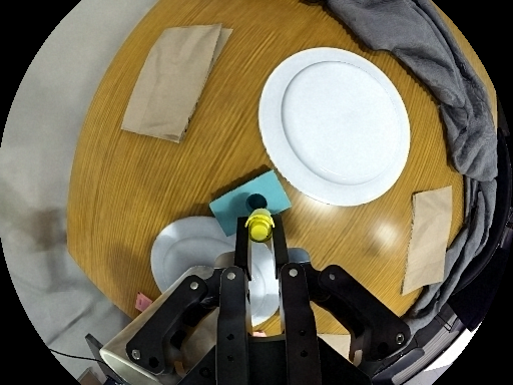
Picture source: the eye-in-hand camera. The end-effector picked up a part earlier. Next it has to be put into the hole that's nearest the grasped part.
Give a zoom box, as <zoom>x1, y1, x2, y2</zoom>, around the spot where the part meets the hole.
<zoom>200, 150, 310, 260</zoom>
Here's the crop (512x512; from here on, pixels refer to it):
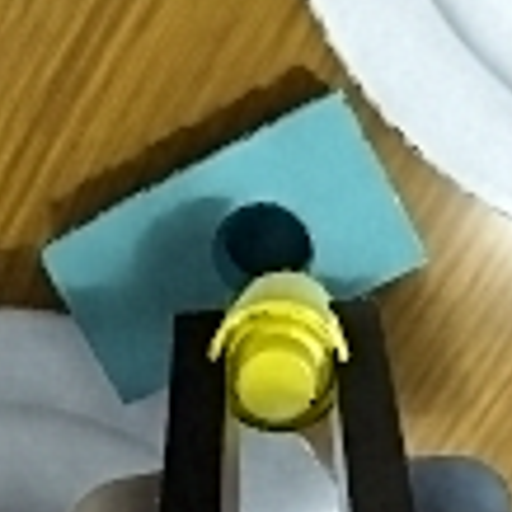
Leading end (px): [285, 319]
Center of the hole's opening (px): [262, 252]
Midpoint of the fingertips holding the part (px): [280, 351]
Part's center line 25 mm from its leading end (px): [276, 379]
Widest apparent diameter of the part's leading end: 101 px
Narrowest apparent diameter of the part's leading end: 95 px
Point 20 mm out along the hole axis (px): [251, 278]
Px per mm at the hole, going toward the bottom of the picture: 5.3
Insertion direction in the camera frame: [0.09, -0.14, 0.99]
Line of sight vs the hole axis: 13°
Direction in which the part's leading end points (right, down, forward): [0.07, -0.16, 0.98]
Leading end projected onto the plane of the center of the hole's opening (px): [295, 275]
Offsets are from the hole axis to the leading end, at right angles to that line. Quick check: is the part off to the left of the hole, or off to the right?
It's off to the right.
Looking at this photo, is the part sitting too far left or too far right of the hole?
It's sitting too far right.
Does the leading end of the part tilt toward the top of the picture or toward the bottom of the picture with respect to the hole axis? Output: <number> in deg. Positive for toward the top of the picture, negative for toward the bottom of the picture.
1
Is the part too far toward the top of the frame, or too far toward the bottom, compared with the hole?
Too far toward the bottom
